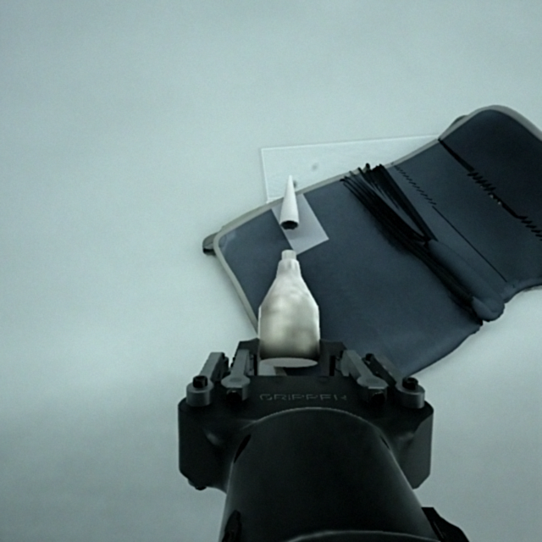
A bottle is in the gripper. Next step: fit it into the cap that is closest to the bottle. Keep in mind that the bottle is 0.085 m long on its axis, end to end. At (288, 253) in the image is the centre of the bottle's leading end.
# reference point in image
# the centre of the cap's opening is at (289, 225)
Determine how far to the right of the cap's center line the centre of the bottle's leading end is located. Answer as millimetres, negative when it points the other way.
-0.2

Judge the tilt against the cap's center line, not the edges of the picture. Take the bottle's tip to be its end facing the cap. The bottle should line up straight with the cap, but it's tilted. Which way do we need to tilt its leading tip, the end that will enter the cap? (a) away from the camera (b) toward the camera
b

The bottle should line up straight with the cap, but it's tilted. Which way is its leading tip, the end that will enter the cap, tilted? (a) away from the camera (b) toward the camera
a

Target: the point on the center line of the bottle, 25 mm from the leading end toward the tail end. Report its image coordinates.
(288, 282)

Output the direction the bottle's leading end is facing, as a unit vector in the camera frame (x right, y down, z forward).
[0.03, -0.90, 0.43]

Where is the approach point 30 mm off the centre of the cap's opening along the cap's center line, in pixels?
(289, 257)

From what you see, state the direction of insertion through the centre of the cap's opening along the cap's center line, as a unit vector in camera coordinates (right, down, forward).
[0.03, -0.92, 0.39]

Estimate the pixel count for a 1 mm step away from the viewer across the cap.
0.6

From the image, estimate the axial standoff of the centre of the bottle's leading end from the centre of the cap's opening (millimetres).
26.1

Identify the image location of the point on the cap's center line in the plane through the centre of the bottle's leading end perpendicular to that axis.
(289, 253)

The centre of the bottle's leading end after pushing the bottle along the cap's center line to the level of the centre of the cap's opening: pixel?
(289, 225)

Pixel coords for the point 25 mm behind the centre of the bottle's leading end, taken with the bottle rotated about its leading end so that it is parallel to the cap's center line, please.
(288, 282)
